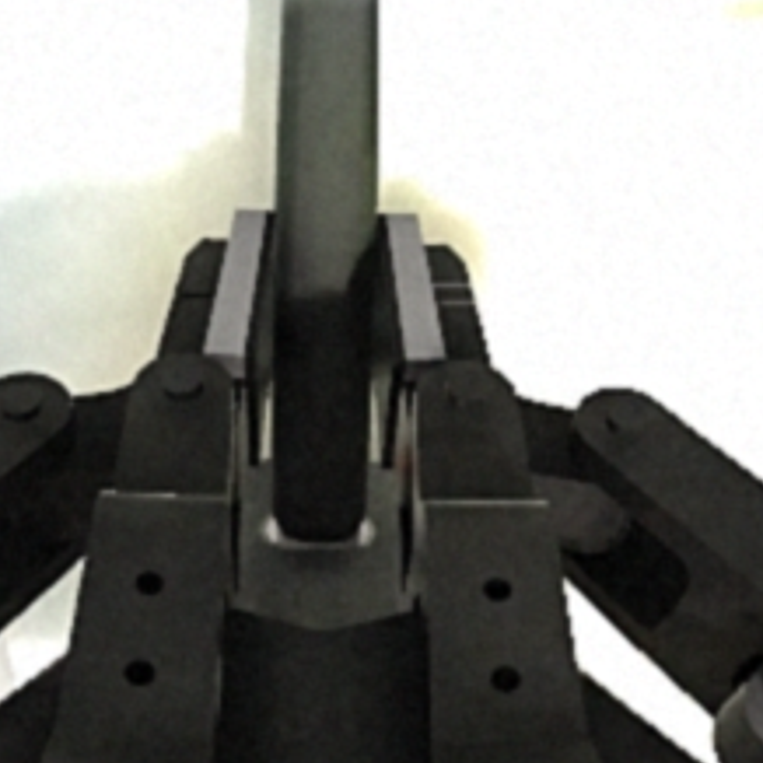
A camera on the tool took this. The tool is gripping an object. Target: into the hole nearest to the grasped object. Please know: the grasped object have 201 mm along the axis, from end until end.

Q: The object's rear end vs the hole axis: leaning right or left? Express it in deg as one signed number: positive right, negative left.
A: 0.1

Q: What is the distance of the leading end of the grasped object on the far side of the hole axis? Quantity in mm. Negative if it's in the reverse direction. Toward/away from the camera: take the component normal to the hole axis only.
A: -4.2
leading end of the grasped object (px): [318, 533]
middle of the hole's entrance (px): [317, 529]
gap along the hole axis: 2.0 mm
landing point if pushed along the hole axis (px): [318, 542]
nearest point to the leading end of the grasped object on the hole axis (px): [317, 521]
